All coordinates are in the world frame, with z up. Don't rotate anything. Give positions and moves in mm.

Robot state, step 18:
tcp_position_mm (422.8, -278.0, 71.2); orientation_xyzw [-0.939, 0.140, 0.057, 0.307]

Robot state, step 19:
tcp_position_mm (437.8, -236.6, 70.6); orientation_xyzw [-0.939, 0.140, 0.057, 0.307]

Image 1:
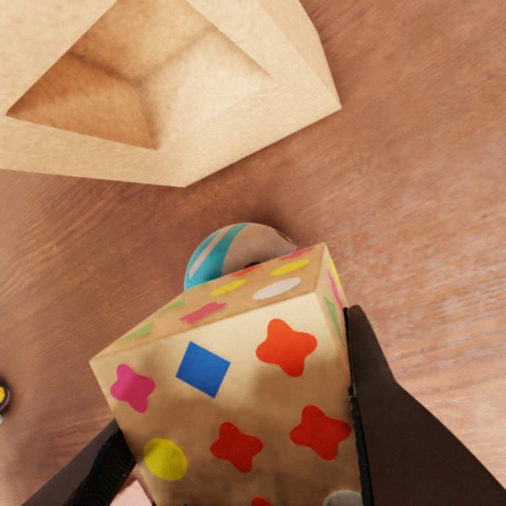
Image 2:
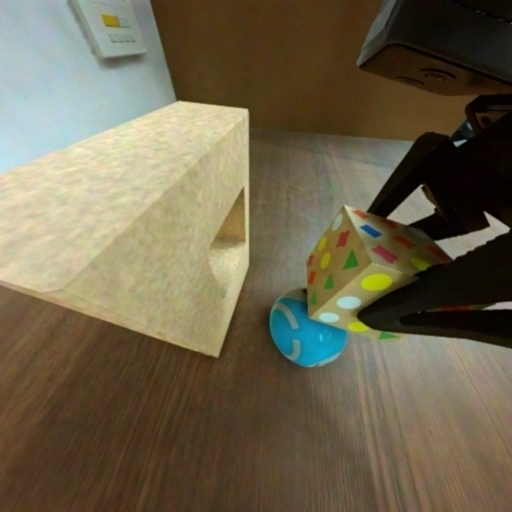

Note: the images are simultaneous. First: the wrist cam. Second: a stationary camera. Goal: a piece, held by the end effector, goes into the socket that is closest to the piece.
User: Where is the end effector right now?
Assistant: (437.8, -236.6, 70.6)
